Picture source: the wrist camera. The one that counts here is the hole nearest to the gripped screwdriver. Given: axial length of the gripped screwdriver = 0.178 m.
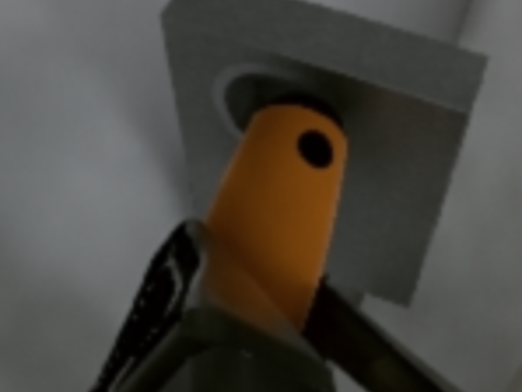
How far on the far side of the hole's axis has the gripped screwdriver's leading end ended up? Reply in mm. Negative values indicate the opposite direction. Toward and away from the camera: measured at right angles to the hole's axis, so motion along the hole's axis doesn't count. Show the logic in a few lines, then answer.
Leading end at [305, 115], hole at [278, 116]
Gap along the axis ≈ 1.6 mm
Pushed straight in, it lands at [307, 110]
Its miss has a component of 18.7 px to the near side
Scale that way ≈ 2.42 px/mm
Offset = 18.7 / 2.42 = 7.7 mm
Answer: -7.7

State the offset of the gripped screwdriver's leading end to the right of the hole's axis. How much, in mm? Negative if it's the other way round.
+5.5

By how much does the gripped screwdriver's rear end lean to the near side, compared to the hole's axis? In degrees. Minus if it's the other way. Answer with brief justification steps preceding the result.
Leading end at [305, 115]
30 mm back along its center line: [269, 225]
If it were straight, that would be at [252, 220]
The difference has a component of 2.4 px to the near side
At about 2.13 px/mm, that's 2.4 / 2.13 = 1.1 mm
Its rear end leans asin(1.1 / 30) = 2° that way, so its leading end points to the far side
Answer: +2
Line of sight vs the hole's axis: 56°
